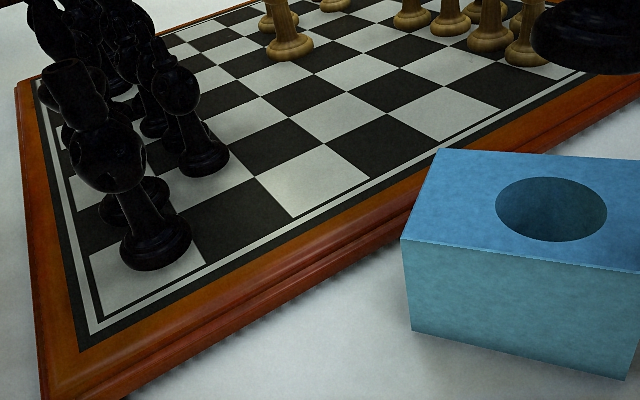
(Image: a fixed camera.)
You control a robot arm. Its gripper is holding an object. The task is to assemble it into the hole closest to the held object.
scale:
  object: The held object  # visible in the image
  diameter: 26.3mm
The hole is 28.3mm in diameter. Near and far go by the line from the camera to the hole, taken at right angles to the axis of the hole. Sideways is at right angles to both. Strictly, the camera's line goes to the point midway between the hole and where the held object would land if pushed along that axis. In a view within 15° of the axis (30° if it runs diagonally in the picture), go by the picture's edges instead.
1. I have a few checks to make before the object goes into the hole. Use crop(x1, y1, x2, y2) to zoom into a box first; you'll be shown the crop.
crop(310, 0, 640, 330)
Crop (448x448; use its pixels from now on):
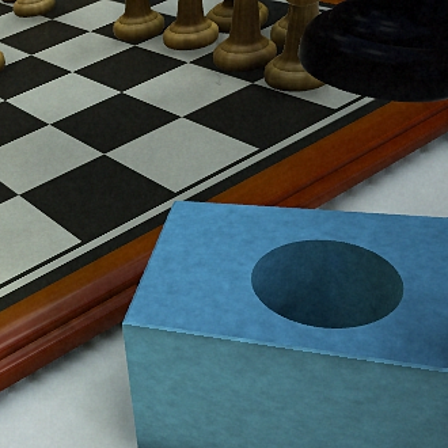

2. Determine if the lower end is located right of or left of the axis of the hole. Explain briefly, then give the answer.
Lower end at (380, 69), hole at (324, 280)
Gap along the axis ≈ 44.5 mm
Pushed straight in, it lands at (347, 279)
Its miss has a component of 23.2 px right
Scale that way ≈ 5.45 px/mm
Offset = 23.2 / 5.45 = 4.3 mm
So: right

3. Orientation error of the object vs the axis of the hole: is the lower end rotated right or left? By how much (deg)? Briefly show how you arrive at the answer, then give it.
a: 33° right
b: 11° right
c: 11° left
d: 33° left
Lower end at (380, 69)
10 mm back along its center line: (403, 6)
If it were straight, that would be at (389, 6)
The difference has a component of 14.2 px right
At about 7.55 px/mm, that's 14.2 / 7.55 = 1.9 mm
Its top leans asin(1.9 / 10) = 11° that way, so its lower end points left
So: c

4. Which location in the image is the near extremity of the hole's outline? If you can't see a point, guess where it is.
(316, 327)

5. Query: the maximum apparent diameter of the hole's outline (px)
153 px

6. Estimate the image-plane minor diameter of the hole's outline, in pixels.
87 px

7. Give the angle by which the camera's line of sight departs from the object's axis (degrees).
71°

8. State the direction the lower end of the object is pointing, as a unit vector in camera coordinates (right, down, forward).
[0.00, 0.77, 0.64]

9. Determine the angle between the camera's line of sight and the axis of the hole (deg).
51°

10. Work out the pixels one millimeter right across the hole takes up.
5.4

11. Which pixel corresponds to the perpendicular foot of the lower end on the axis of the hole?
(350, 72)
